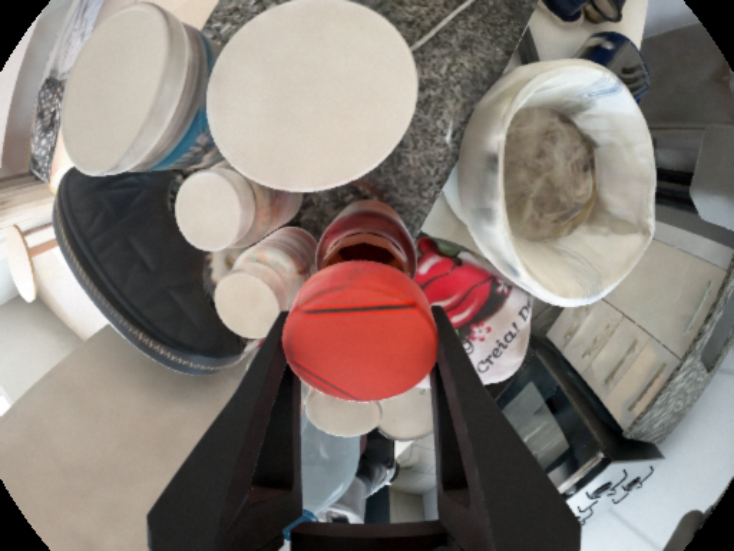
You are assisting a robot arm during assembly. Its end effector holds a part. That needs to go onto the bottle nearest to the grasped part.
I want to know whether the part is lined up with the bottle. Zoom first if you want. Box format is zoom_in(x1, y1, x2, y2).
zoom_in(230, 200, 490, 460)
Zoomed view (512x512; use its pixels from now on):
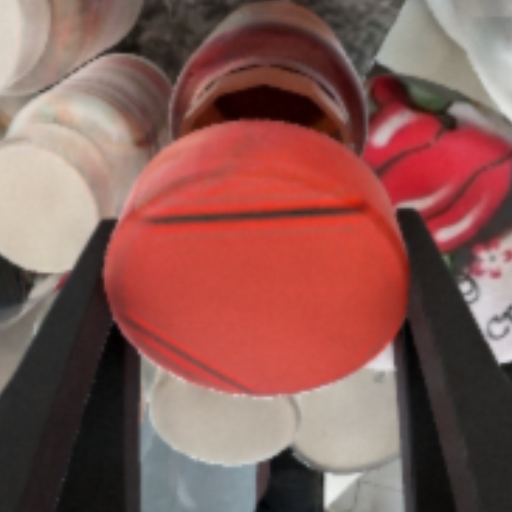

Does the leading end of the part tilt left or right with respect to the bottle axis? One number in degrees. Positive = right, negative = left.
-1

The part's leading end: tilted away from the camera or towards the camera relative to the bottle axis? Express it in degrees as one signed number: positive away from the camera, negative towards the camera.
-8

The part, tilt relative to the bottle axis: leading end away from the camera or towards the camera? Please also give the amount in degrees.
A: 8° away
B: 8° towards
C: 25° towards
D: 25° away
B

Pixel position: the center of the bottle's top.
(263, 168)

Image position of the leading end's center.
(259, 241)

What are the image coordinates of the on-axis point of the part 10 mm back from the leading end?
(257, 280)

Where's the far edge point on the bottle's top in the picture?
(256, 247)

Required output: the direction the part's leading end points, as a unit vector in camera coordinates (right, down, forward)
[0.02, -0.47, 0.88]

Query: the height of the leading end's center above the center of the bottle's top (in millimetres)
32.2

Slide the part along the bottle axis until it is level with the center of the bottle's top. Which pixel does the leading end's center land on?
(265, 170)

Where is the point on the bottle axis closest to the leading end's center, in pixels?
(257, 239)
